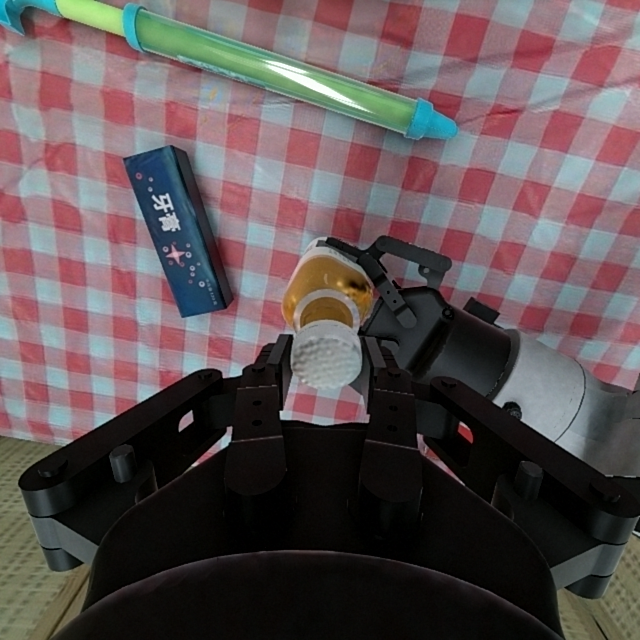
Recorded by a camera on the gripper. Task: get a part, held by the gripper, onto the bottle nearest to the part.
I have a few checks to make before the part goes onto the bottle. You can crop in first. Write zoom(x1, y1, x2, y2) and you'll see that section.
zoom(280, 290, 390, 400)
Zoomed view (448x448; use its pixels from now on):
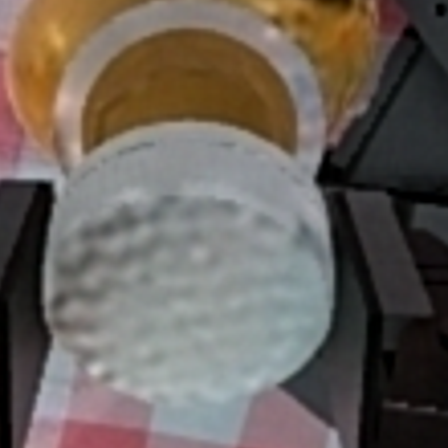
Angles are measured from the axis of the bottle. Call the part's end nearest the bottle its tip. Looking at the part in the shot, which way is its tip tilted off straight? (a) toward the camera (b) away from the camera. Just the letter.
a
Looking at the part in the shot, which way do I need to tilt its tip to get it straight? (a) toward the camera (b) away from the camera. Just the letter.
b
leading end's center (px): [189, 236]
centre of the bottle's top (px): [188, 159]
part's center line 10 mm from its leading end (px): [187, 288]
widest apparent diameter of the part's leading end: 278 px
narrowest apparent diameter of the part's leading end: 219 px
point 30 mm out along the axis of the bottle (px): [187, 254]
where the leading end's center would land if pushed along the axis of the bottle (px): [190, 160]
